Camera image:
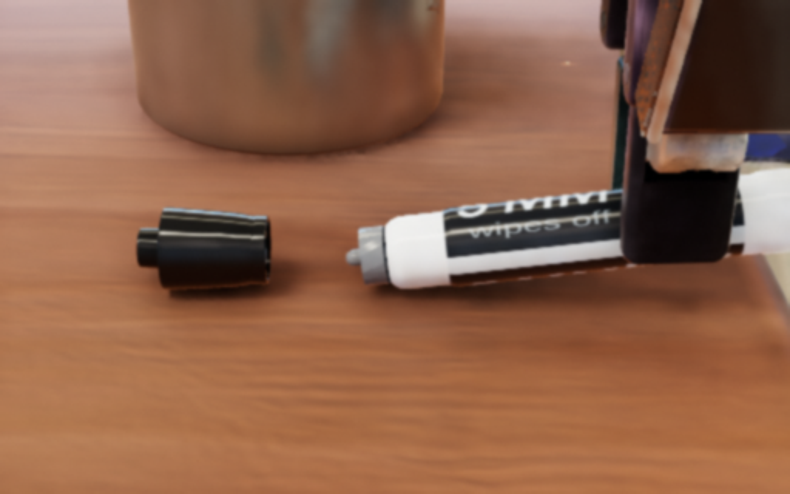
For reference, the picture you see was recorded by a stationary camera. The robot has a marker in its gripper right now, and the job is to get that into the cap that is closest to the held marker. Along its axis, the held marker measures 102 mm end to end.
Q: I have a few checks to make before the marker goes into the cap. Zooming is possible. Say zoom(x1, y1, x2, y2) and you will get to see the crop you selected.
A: zoom(190, 84, 600, 494)
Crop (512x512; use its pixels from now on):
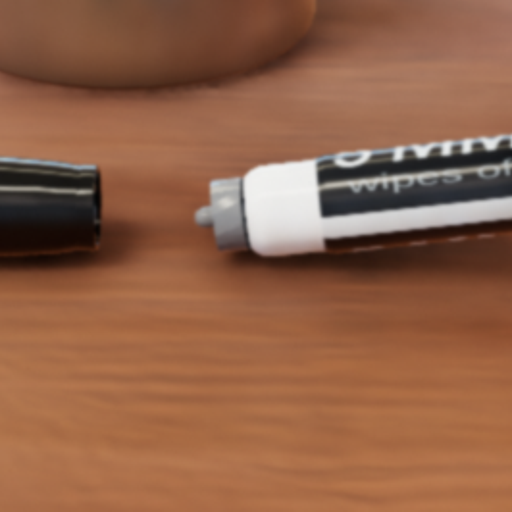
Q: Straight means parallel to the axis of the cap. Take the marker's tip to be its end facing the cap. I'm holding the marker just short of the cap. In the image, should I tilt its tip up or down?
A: Up
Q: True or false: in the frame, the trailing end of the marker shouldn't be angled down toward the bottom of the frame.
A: False
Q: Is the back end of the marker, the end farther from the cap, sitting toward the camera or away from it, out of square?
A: Toward the camera
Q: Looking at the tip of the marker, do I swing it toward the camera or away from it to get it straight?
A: Toward
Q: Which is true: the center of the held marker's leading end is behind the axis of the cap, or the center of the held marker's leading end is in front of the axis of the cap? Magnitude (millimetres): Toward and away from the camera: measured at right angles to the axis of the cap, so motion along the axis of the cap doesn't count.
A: Hard to tell from this view: somewhere between 9 mm in front and 8 mm behind. A closer look or another angle would help.
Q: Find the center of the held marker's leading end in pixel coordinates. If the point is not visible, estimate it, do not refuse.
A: [194, 219]
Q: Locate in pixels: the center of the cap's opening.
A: [97, 207]
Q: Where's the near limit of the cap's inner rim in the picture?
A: [94, 207]
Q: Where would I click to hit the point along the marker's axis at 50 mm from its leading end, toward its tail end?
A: [472, 188]
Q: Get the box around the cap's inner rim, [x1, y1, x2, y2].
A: [94, 169, 101, 246]
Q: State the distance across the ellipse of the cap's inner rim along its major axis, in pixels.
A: 77 px
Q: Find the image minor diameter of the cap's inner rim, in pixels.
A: 7 px
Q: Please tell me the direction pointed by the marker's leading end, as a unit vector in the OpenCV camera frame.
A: [-0.99, 0.11, 0.08]
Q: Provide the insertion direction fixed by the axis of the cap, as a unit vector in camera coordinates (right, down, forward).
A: [-1.00, -0.02, -0.02]
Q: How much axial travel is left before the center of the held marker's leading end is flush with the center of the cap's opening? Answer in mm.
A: 17 mm
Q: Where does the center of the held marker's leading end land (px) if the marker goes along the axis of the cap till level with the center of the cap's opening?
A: [98, 217]
